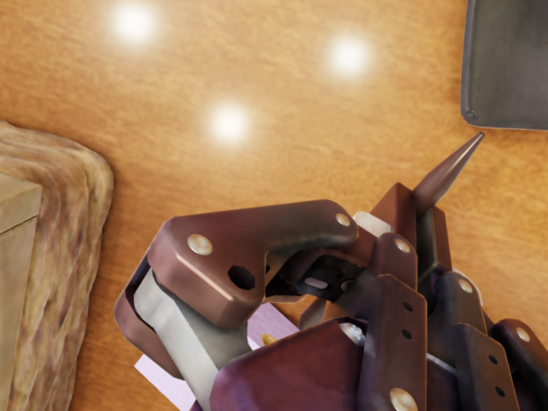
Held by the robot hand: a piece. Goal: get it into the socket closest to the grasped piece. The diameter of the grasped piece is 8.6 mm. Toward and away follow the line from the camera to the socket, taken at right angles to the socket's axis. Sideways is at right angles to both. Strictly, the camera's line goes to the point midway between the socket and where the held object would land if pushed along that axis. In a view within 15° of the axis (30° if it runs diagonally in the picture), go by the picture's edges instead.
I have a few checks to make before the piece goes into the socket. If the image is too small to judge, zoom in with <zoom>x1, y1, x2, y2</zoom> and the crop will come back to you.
<zoom>230, 270, 360, 400</zoom>
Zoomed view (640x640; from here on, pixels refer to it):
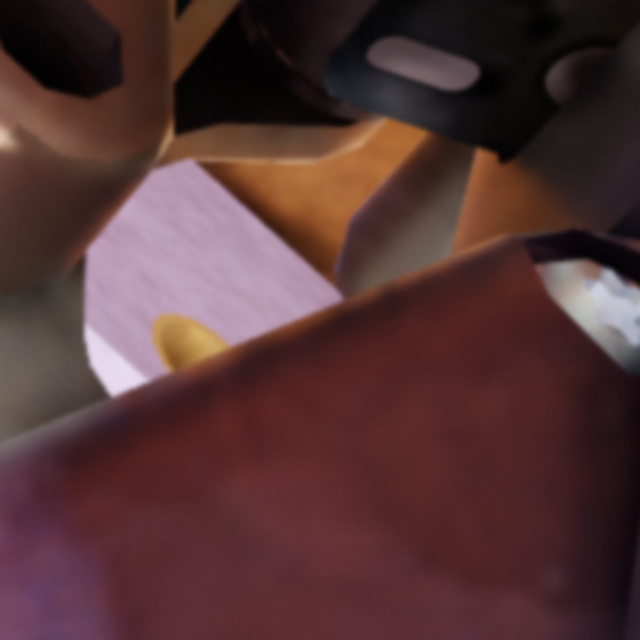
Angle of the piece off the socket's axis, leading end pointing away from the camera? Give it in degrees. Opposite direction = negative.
+15
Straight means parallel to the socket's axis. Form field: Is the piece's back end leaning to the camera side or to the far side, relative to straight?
The back end leans 15° to the camera side.
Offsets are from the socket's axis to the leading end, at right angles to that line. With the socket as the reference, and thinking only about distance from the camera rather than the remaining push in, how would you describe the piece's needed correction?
Further from the camera
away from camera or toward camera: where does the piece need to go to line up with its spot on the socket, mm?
away from camera, 4.8 mm
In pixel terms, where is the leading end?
[361, 287]
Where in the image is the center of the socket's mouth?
[205, 365]
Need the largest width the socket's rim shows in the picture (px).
115 px
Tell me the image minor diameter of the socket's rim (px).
52 px
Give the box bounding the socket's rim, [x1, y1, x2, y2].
[160, 321, 251, 410]
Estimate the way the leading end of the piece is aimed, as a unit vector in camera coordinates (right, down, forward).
[-0.51, 0.69, 0.52]
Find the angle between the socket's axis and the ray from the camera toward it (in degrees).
63 degrees
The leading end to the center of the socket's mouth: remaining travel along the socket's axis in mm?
16.9 mm
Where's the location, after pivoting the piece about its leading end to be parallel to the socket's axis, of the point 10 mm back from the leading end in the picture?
[439, 200]
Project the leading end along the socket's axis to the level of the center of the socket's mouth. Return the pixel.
[234, 429]
